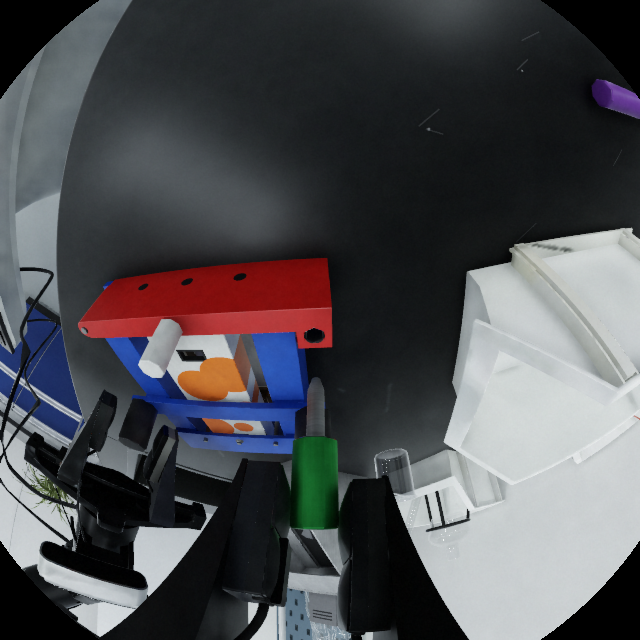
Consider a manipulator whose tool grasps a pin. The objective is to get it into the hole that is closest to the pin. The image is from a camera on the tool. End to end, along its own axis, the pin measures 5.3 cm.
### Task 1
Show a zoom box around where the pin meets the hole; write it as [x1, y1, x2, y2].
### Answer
[150, 270, 350, 470]
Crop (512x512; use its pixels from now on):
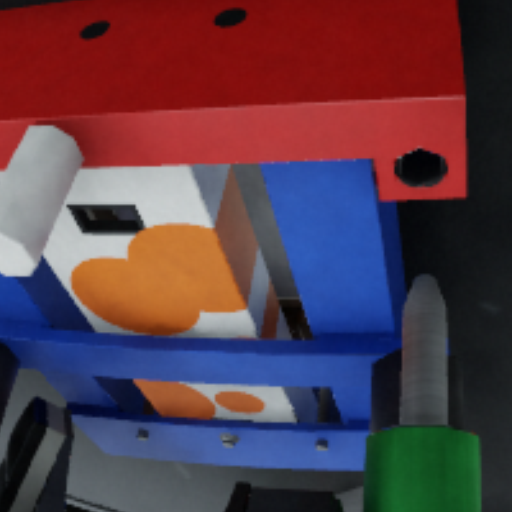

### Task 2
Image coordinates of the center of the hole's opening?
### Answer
[420, 169]

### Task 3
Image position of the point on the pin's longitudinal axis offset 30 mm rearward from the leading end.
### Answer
[422, 483]

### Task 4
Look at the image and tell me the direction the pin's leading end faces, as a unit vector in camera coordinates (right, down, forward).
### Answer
[0.00, -0.74, 0.67]

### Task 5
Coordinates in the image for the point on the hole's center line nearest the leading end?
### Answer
[422, 296]

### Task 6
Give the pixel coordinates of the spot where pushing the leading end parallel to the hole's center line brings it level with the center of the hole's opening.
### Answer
[423, 151]

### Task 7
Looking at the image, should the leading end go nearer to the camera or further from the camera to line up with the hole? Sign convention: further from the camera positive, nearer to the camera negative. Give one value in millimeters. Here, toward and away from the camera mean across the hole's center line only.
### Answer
+4.6

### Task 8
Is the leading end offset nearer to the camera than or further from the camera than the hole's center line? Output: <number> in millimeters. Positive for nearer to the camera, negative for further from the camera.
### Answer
+4.6

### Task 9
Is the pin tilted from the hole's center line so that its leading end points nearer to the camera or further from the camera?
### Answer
Nearer

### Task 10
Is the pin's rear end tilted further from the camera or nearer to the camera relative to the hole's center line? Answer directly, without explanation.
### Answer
Further
